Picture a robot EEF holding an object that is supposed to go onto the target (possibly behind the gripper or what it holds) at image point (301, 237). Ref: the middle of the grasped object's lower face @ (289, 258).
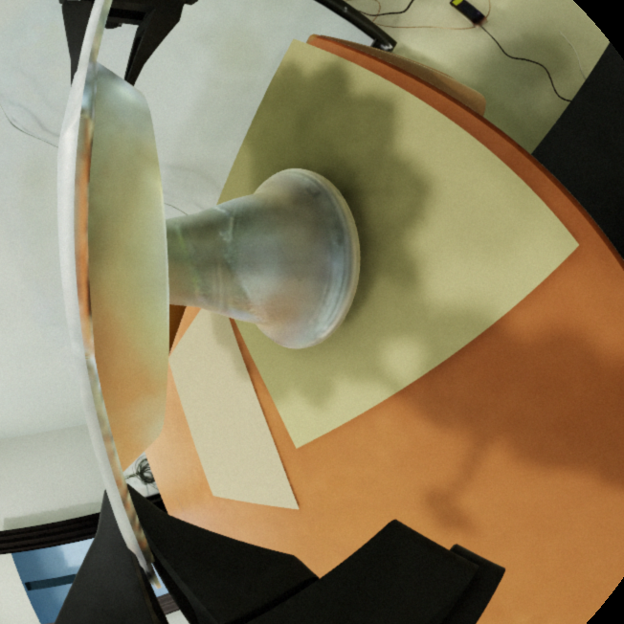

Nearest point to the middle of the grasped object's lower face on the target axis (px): (290, 236)
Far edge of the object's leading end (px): (243, 256)
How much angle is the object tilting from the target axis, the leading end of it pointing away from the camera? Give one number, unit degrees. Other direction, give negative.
-1.0
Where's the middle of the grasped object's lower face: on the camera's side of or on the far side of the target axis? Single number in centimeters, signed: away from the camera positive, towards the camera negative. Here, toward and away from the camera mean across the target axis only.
0.03
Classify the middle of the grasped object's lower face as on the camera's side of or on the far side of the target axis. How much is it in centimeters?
Far side, 0.03 cm
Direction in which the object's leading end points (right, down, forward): [0.83, -0.12, 0.54]
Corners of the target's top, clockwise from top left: (292, 38), (580, 245), (295, 449), (199, 245)
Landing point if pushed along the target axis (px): (300, 258)
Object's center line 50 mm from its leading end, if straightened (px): (235, 259)
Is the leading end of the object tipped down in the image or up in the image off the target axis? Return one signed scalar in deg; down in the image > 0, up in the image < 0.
0.4
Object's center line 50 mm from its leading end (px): (234, 259)
